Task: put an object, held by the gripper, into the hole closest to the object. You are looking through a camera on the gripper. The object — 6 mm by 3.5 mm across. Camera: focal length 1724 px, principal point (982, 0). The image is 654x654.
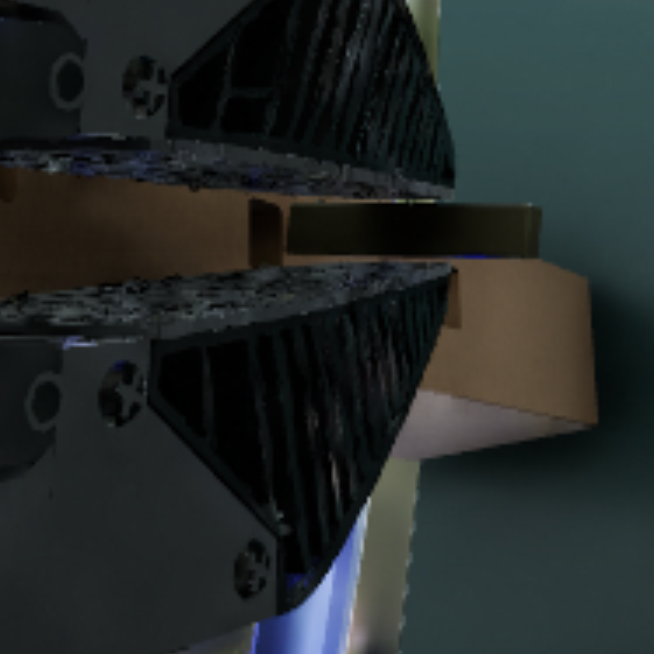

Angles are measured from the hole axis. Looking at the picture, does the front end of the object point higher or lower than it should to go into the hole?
higher
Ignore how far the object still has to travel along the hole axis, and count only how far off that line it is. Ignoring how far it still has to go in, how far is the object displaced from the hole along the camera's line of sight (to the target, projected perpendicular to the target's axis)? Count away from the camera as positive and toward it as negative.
-3 mm
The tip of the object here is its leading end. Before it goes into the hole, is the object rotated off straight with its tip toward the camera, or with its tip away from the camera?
It's rotated with its tip away from the camera.
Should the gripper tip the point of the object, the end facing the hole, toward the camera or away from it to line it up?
Toward the camera
